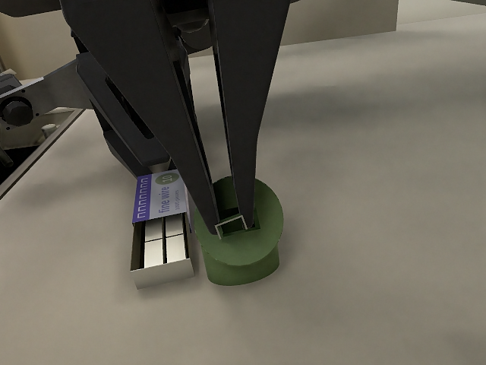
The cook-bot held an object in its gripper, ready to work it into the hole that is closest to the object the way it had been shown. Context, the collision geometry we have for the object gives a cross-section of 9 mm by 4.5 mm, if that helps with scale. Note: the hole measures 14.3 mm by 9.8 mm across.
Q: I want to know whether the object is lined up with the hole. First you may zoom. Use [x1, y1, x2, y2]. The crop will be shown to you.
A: [170, 170, 270, 270]
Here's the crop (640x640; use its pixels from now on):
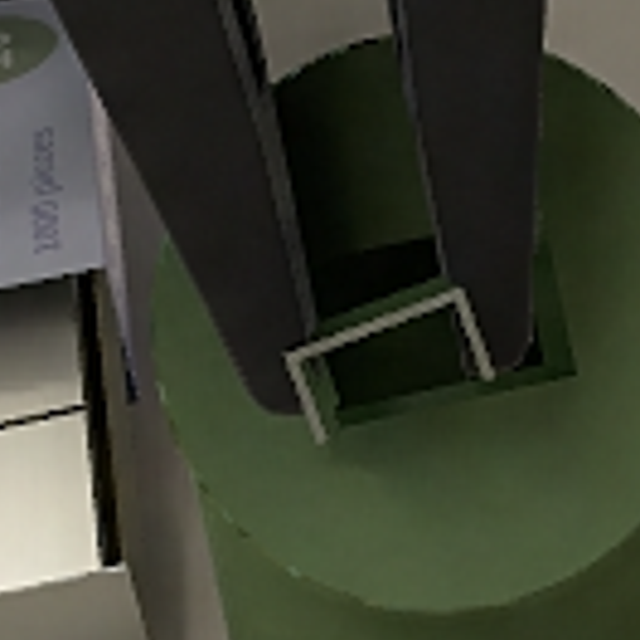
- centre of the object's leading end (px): [389, 337]
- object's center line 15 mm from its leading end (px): [389, 353]
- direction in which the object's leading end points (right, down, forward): [-0.03, 0.06, 1.00]
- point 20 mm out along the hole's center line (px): [475, 328]
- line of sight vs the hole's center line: 5°
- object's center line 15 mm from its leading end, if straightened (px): [407, 346]
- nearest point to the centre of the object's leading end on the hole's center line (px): [443, 319]
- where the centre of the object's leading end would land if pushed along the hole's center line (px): [388, 336]
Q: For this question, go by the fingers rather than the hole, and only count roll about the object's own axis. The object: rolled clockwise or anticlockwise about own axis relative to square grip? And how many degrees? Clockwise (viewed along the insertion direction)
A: anticlockwise, 9°
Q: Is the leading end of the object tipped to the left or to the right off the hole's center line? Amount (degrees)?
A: right, 4°
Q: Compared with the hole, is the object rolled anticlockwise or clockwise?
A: anticlockwise
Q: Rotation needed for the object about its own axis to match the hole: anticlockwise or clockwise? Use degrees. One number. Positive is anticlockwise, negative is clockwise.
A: -9
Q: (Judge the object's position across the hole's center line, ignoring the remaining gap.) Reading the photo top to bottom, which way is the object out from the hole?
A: Toward the bottom
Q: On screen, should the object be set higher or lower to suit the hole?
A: higher
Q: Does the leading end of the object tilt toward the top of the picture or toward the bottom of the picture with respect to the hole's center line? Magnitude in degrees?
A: up, 1°
